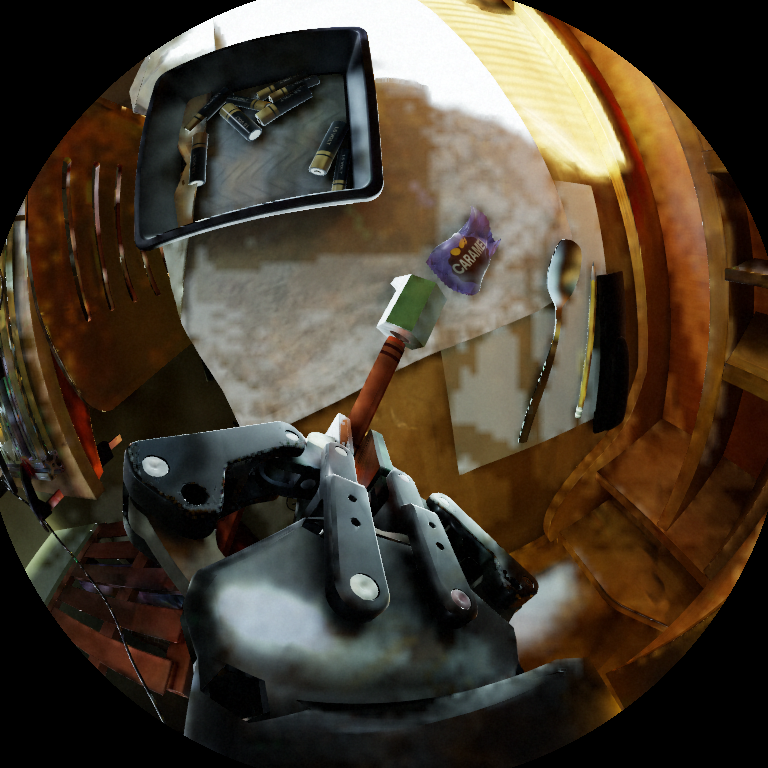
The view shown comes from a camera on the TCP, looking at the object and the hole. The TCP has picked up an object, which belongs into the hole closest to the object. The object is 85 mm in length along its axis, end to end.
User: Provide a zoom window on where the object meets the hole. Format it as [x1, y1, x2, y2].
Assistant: [350, 300, 470, 420]
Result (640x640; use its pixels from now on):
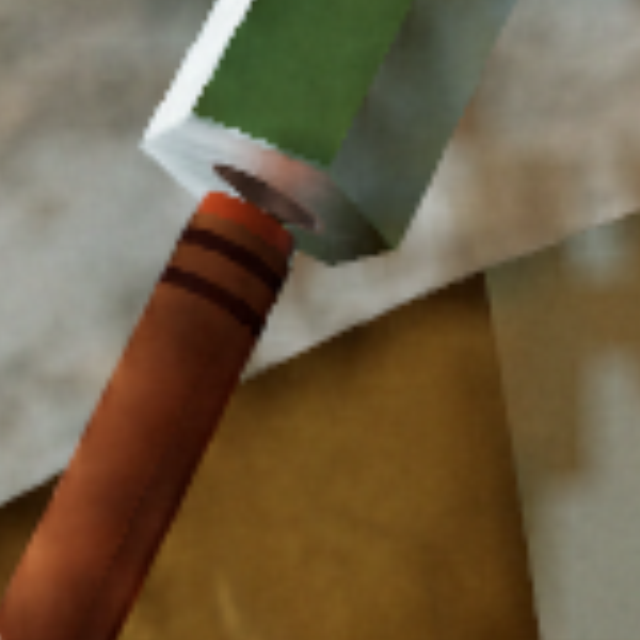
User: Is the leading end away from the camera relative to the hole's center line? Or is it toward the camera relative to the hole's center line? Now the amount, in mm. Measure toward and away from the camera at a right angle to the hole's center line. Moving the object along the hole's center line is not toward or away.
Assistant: Away, 1.6 mm
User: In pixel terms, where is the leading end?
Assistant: (253, 216)
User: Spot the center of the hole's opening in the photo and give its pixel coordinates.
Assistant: (266, 196)
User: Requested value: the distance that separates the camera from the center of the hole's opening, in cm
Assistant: 15.8 cm
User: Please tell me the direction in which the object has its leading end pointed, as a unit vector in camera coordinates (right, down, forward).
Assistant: [0.42, -0.88, 0.22]
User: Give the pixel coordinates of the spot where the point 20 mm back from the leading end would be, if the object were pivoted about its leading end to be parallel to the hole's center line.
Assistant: (169, 380)
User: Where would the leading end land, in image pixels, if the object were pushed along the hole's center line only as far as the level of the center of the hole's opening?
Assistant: (262, 200)
